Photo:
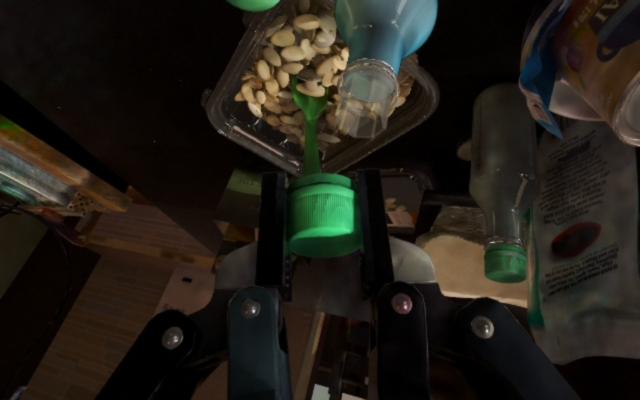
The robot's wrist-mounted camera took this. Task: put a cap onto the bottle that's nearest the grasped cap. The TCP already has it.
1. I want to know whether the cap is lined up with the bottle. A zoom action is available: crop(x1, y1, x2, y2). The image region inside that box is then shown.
crop(150, 10, 440, 300)
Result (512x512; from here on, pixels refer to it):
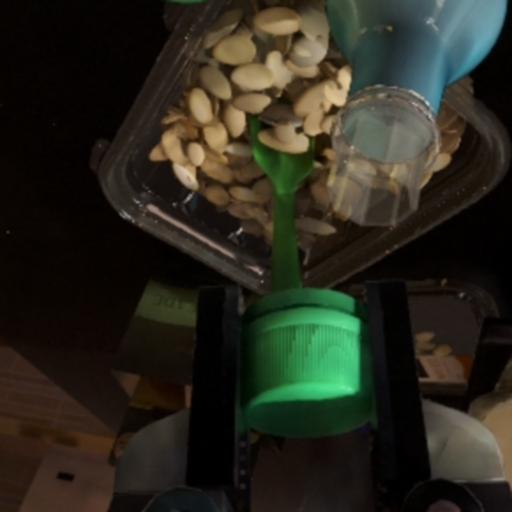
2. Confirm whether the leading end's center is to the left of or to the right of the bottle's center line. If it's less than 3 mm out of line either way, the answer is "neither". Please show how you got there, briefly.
Leading end at [304, 323], bottle at [371, 197]
Gap along the axis ≈ 36.5 mm
Pushed straight on, it lands at [342, 181]
Its miss has a component of 31.8 px to the left
Scale that way ≈ 4.52 px/mm
Offset = 31.8 / 4.52 = 7.0 mm
=> left
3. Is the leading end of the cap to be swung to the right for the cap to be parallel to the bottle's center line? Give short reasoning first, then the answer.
Leading end at [304, 323]
10 mm back along its center line: [306, 370]
If it were straight, that would be at [292, 369]
The difference has a component of 13.8 px to the right
At about 5.43 px/mm, that's 13.8 / 5.43 = 2.5 mm
Its tail end leans asin(2.5 / 10) = 14° that way, so its leading end points to the left
=> yes
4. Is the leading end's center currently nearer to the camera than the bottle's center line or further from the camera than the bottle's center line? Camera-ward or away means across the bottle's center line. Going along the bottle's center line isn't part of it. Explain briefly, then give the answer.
Leading end at [304, 323], bottle at [371, 197]
Gap along the axis ≈ 36.5 mm
Pushed straight on, it lands at [342, 181]
Its miss has a component of 9.1 px nearer to the camera
Scale that way ≈ 3.09 px/mm
Offset = 9.1 / 3.09 = 2.9 mm
=> nearer
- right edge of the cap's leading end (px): [368, 324]
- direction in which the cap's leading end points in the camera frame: [-0.03, -0.87, 0.49]
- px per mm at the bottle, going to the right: 4.5
